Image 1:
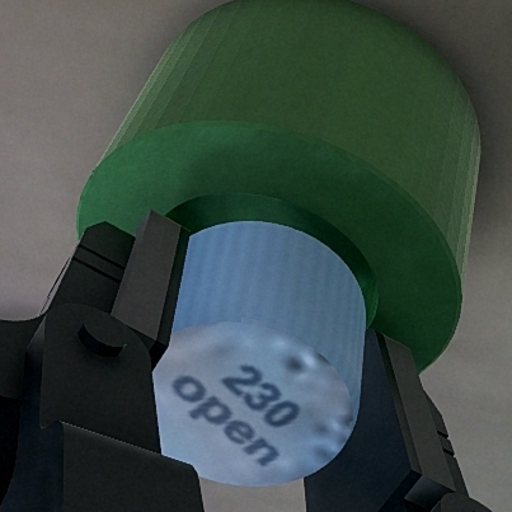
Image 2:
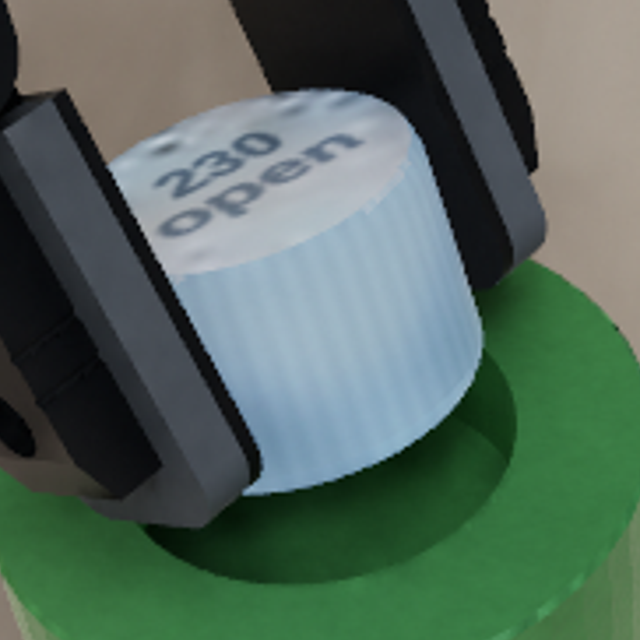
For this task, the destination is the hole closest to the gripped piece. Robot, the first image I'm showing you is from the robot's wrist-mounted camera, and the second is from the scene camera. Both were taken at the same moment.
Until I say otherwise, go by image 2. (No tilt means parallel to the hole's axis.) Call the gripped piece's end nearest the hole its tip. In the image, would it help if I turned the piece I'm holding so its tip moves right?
No
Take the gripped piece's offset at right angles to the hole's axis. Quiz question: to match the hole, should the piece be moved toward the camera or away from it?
Toward it
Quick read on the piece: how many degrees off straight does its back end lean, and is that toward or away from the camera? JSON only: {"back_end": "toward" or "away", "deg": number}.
{"back_end": "away", "deg": 11}
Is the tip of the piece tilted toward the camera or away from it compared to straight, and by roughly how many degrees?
Toward the camera, 11°
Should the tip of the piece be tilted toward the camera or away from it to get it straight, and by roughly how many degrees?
Away from the camera, 11°
